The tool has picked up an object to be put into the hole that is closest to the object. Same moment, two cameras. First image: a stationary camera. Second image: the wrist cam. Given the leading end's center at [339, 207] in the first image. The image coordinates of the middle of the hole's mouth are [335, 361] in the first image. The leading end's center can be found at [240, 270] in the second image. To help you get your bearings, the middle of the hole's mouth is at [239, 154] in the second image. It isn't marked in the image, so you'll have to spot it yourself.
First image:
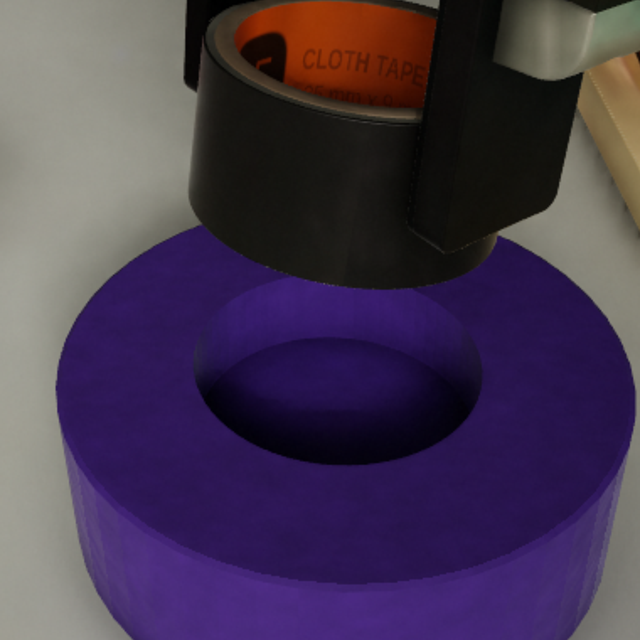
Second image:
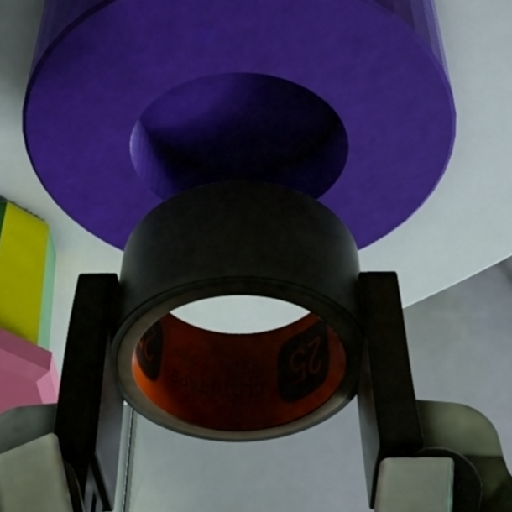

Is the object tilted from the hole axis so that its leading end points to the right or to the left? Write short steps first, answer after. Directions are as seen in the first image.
Leading end at [339, 207]
20 mm back along its center line: [361, 85]
If it were straight, that would be at [341, 91]
The difference has a component of 19.8 px to the right
At about 7.15 px/mm, that's 19.8 / 7.15 = 2.8 mm
Its tail end leans asin(2.8 / 20) = 8° that way, so its leading end points to the left
Answer: Left
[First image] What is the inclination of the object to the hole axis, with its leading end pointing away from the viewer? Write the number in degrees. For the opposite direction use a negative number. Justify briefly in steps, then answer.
Leading end at [339, 207]
20 mm back along its center line: [361, 85]
If it were straight, that would be at [341, 91]
The difference has a component of 7.8 px away from the viewer
At about 3.58 px/mm, that's 7.8 / 3.58 = 2.2 mm
Its tail end leans asin(2.2 / 20) = 6° that way, so its leading end points toward the viewer
Answer: -6
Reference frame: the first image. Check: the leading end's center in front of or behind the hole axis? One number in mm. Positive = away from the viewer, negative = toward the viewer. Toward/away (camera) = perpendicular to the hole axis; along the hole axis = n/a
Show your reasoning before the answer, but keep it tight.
The first image: leading end at [339, 207], hole at [335, 361]
The second image: leading end at [240, 270], hole at [239, 154]
Let g be the gap along the axis, d the offset away from the first image's camera, and s the offset to the right in the first image
s ≈ 0.4 mm
In the first image it looks 23.3 mm out along the axis: 0.74 g + 0.67 d = 23.3
In the second image it looks 22.8 mm out along the axis: 0.72 g - 0.44 d - 0.53 s = 22.8
Solving: g = 31.8 mm, d = -0.3 mm
Answer: -0.3
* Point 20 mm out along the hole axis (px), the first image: [336, 266]
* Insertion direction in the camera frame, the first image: [0.10, 0.79, 0.61]
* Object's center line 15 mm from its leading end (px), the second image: [240, 326]
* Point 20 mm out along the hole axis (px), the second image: [238, 225]
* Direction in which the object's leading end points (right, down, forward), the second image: [0.00, -0.70, 0.71]
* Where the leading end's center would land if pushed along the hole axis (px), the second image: [241, 153]
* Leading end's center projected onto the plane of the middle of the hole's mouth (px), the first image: [337, 362]
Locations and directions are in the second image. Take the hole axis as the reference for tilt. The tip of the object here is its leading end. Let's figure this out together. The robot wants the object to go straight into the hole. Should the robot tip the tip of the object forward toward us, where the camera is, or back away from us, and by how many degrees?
Forward toward us, 10 degrees.
